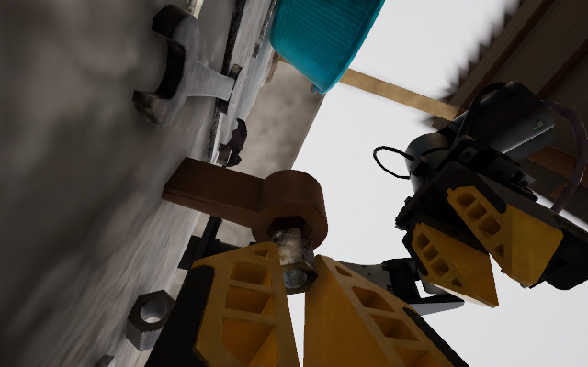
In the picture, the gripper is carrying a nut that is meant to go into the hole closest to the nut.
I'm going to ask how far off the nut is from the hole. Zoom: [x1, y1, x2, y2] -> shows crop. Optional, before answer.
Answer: [230, 200, 350, 320]
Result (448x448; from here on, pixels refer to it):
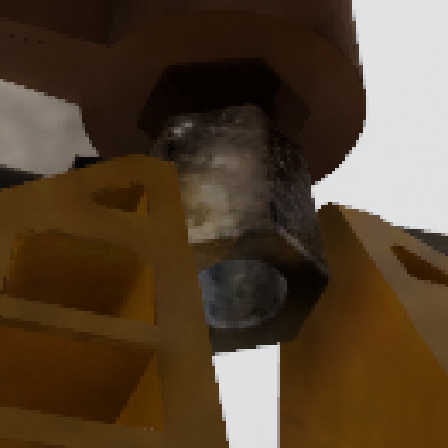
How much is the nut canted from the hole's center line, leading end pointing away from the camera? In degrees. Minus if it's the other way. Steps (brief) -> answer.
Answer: If it were straight, the nut would be seen about 50° from end-on
It's seen about 43° from end-on
Its rear end leans 50 - 43 = 7° closer to the camera, so its leading end points farther from the camera
Answer: 7
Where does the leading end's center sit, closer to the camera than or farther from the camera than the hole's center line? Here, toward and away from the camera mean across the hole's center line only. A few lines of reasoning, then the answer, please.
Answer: Leading end at (222, 166), hole at (223, 117)
Gap along the axis ≈ 2.5 mm
Pushed straight in, it lands at (222, 150)
Its miss has a component of 33.0 px farther from the camera
Scale that way ≈ 5.79 px/mm
Offset = 33.0 / 5.79 = 5.7 mm
Answer: farther
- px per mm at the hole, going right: 8.5
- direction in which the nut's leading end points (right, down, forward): [-0.09, -0.48, 0.87]
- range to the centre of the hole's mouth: 11.1 cm
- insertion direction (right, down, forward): [0.00, -0.58, 0.81]
